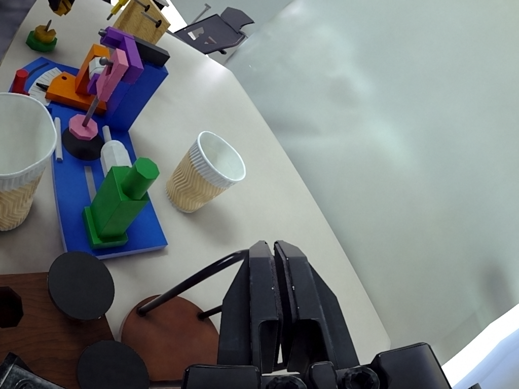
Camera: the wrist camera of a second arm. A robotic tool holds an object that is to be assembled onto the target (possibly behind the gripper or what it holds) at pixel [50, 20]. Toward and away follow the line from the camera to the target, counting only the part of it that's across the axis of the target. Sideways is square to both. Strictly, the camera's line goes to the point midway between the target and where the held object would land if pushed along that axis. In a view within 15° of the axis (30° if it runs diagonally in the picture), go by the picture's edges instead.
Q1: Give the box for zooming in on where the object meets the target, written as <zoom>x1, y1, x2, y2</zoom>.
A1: <zoom>20, 0, 120, 100</zoom>
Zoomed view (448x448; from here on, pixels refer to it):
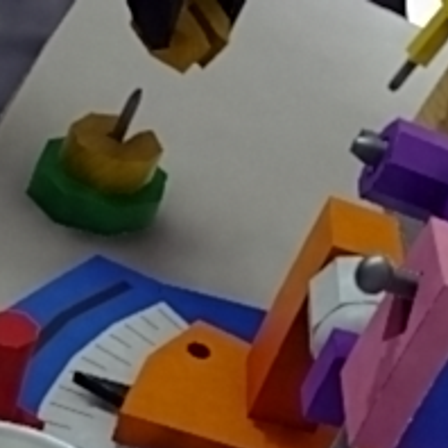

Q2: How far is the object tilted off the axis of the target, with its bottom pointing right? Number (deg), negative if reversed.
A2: -18

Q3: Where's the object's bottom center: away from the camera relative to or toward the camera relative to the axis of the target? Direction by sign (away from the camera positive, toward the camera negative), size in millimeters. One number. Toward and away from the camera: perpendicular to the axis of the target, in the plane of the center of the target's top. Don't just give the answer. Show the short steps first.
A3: Bottom at (168, 35), target at (138, 91)
Gap along the axis ≈ 23.5 mm
Pushed straight on, it lands at (138, 96)
Its miss has a component of 4.3 px toward the camera
Scale that way ≈ 1.13 px/mm
Offset = 4.3 / 1.13 = 3.8 mm
=> -3.8

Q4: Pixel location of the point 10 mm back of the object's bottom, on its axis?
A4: (187, 15)

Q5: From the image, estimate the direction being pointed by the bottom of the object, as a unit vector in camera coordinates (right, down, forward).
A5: [-0.90, 0.40, 0.19]

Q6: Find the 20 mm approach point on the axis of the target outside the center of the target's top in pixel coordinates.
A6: (162, 40)

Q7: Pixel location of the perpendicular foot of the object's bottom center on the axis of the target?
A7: (167, 31)
